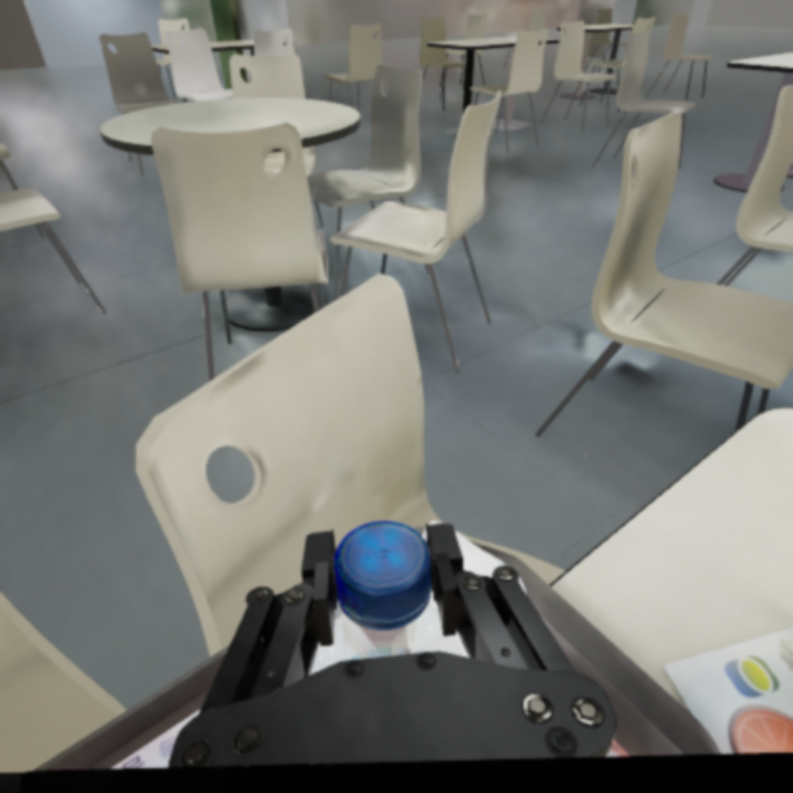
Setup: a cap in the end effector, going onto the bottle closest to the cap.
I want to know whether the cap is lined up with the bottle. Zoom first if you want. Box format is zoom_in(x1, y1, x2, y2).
zoom_in(300, 490, 480, 670)
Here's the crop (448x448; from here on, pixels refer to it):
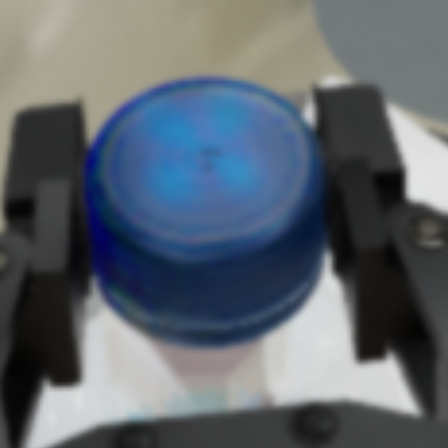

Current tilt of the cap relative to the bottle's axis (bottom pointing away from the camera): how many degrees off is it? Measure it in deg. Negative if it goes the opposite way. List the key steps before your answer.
If it were straight, the cap would be seen about 32° from end-on
It's seen about 39° from end-on
Its tail end leans 39 - 32 = 7° away from the camera, so its bottom points towards the camera
Final answer: -7

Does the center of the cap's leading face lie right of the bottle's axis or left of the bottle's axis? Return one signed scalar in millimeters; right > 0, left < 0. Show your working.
Bottom at (208, 247), bottle at (195, 297)
Gap along the axis ≈ 9.3 mm
Pushed straight on, it lands at (210, 284)
Its miss has a component of 14.9 px right
Scale that way ≈ 7.3 px/mm
Offset = 14.9 / 7.3 = 2.0 mm
Final answer: 2.0
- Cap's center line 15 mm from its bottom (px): (205, 169)
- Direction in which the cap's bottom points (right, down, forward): [0.02, 0.86, 0.52]
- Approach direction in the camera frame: [0.01, 0.79, 0.62]
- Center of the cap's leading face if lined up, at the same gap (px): (194, 260)
